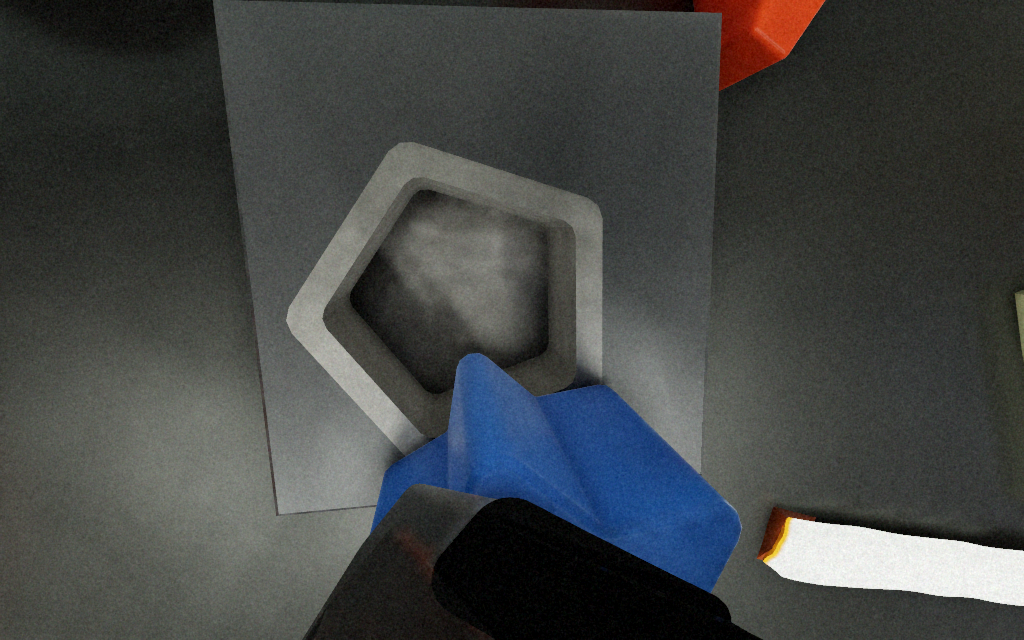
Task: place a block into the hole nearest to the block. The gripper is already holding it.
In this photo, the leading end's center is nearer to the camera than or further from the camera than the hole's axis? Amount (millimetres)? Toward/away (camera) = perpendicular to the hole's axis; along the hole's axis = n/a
further, 29.0 mm

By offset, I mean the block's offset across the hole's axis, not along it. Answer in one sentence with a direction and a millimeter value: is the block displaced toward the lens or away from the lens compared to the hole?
It is displaced 29.0 mm away from the lens.

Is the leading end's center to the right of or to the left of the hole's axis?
right

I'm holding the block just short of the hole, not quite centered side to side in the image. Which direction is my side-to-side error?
Rightward.
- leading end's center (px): (512, 466)
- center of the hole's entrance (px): (464, 311)
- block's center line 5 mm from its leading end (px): (516, 480)
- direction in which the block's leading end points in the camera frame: [-0.13, -0.19, 0.97]

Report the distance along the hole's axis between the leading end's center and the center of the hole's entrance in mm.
Can't tell exactly from nearly end-on: probably 0 to 6 mm. A look from the side would settle it.
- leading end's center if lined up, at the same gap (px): (464, 312)
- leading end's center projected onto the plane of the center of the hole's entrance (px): (512, 465)
